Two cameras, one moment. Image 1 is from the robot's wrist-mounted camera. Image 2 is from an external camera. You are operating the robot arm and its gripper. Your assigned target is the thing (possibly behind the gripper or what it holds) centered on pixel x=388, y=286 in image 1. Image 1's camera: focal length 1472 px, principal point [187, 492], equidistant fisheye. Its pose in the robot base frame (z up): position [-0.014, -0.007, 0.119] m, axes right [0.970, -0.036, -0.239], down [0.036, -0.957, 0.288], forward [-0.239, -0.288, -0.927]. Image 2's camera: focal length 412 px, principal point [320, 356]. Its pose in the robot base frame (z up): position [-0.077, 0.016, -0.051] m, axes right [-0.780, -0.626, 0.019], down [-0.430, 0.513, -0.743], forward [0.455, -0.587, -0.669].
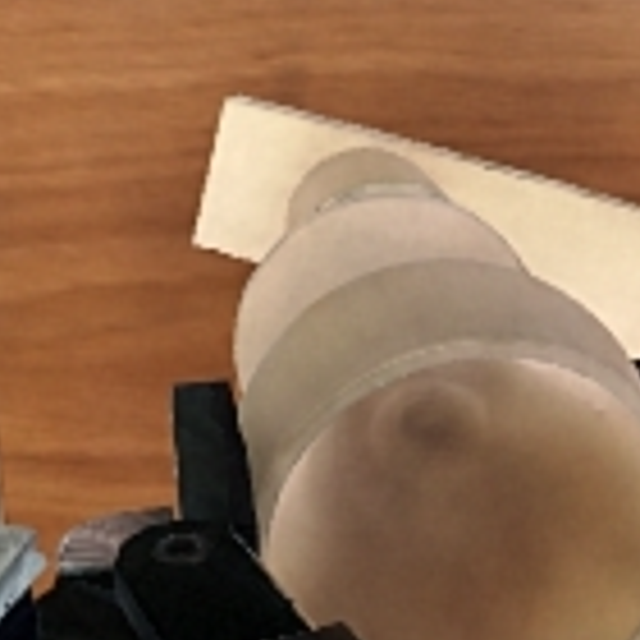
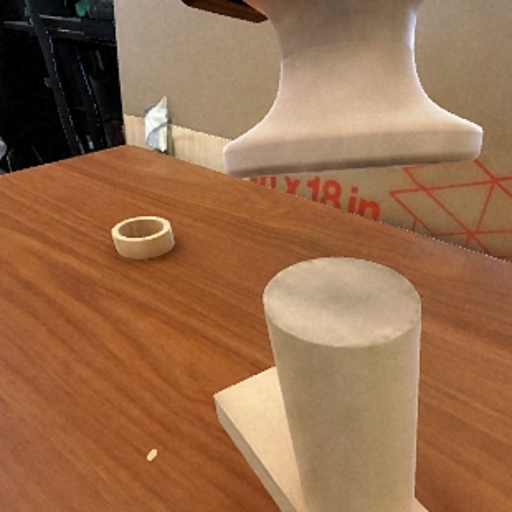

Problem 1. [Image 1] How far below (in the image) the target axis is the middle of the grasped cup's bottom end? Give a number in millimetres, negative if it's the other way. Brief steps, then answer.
Leading end at [387, 336], target at [388, 286]
Gap along the axis ≈ 22.4 mm
Pushed straight on, it lands at [403, 308]
Its miss has a component of 21.2 px down in the image
Scale that way ≈ 6.67 px/mm
Offset = 21.2 / 6.67 = 3.2 mm
Answer: 3.2
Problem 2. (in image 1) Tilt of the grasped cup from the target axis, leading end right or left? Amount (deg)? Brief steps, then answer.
Leading end at [387, 336]
50 mm back along its center line: [461, 517]
If it were straight, that would be at [333, 429]
The difference has a component of 129.9 px right
At about 9.68 px/mm, that's 129.9 / 9.68 = 13.4 mm
Its rear end leans asin(13.4 / 50) = 16° that way, so its leading end points left
Answer: left, 16 deg
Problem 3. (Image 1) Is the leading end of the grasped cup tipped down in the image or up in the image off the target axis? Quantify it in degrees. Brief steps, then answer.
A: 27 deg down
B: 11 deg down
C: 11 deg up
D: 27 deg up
Leading end at [387, 336]
50 mm back along its center line: [461, 517]
If it were straight, that would be at [333, 429]
The difference has a component of 86.4 px down in the image
At about 9.42 px/mm, that's 86.4 / 9.42 = 9.2 mm
Its rear end leans asin(9.2 / 50) = 11° that way, so its leading end points up in the image
Answer: C
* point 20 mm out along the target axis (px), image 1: [372, 309]
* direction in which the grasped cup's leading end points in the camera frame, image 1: [-0.03, -0.47, 0.88]
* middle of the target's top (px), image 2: [341, 295]
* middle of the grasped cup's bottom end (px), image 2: [349, 170]
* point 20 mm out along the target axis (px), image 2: [348, 193]
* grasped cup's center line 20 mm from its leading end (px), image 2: [345, 23]
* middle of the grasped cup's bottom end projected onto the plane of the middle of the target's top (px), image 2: [342, 284]
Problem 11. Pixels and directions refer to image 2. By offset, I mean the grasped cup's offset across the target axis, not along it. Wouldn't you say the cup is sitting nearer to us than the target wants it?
No
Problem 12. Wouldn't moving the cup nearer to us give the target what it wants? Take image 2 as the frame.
Yes
